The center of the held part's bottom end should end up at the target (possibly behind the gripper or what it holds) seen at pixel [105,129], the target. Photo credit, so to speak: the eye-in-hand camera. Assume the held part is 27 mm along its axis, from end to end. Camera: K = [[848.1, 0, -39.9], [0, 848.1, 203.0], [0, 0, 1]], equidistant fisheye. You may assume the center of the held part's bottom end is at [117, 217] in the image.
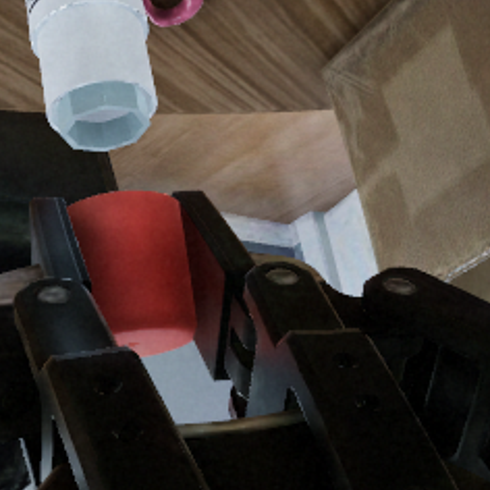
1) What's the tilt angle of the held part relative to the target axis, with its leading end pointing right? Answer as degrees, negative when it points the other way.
0
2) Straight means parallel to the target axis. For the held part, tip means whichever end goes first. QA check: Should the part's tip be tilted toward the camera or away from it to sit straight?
The tip should be tilted 2° away from the camera.
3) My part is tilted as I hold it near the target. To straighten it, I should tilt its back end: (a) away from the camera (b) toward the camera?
b
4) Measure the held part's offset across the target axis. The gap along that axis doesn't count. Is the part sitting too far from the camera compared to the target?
Yes
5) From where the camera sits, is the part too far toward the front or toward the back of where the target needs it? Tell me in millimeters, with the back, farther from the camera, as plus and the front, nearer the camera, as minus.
+3.9 mm
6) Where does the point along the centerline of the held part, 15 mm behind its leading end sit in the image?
[126, 288]
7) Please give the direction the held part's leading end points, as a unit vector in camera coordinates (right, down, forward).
[-0.05, -0.91, 0.41]
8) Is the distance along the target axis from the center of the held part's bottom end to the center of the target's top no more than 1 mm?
no
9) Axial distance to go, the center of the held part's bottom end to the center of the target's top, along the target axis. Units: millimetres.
18.4 mm
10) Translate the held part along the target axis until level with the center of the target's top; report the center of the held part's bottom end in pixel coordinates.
[105, 138]
